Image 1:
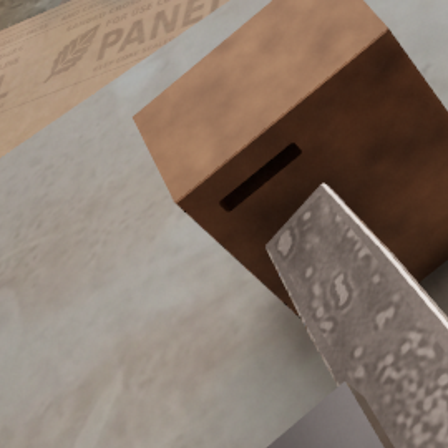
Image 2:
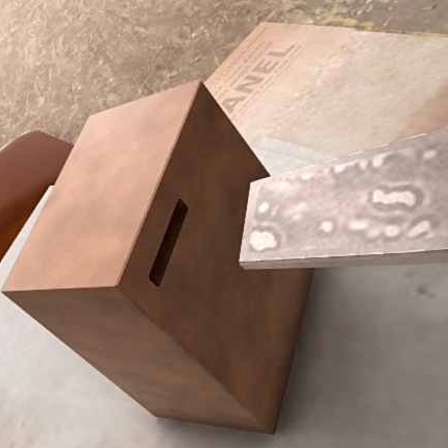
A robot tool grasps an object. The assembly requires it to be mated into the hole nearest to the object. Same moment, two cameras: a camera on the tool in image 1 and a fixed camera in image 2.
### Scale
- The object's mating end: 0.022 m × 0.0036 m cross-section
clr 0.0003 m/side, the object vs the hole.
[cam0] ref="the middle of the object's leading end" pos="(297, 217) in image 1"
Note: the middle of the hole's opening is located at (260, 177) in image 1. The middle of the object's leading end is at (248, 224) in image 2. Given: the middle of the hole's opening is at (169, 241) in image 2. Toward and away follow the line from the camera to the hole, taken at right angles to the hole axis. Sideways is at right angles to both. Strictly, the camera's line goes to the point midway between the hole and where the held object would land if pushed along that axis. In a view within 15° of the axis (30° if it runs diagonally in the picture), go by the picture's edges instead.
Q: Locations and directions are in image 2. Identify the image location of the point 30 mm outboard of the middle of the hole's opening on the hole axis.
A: (296, 227)

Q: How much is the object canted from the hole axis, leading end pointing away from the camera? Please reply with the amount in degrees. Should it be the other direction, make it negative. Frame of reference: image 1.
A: 1

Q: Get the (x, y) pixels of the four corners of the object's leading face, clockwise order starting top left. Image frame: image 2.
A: (250, 179), (258, 187), (246, 271), (238, 264)

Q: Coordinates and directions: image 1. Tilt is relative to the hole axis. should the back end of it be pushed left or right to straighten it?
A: left

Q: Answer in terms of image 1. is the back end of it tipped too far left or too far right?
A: right

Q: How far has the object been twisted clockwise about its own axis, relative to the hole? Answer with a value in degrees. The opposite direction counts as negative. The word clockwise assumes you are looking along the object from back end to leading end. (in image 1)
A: -10

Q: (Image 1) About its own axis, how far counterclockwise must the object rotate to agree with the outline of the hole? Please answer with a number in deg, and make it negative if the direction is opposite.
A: -10

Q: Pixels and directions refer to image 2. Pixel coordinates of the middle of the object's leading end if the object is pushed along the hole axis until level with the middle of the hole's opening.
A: (173, 233)

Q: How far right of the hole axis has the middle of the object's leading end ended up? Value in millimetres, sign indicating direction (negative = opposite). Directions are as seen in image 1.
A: 2

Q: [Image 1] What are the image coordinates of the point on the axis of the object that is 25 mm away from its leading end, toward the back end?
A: (342, 282)

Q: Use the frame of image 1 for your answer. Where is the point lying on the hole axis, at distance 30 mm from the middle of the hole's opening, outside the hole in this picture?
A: (305, 252)

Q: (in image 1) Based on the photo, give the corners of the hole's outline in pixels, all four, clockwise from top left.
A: (217, 203), (293, 141), (303, 152), (228, 213)

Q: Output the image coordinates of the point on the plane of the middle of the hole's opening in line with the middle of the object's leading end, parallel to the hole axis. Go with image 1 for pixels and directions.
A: (269, 171)
